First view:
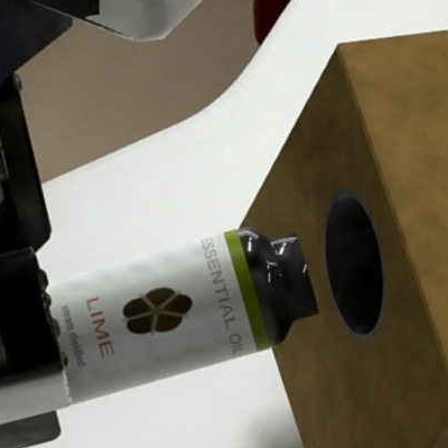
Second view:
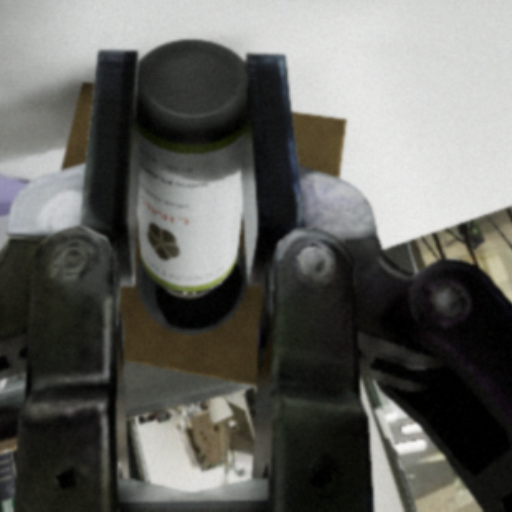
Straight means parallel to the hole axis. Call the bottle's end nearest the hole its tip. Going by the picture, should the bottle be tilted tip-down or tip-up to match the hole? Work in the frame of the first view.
tip-down
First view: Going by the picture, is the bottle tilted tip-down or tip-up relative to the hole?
tip-up
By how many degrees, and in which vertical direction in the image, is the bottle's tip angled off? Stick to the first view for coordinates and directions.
7.8° up
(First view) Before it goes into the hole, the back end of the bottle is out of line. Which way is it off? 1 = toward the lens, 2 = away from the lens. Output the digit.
2
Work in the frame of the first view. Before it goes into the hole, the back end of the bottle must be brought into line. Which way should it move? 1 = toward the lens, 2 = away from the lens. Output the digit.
1
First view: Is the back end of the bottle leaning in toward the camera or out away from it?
away
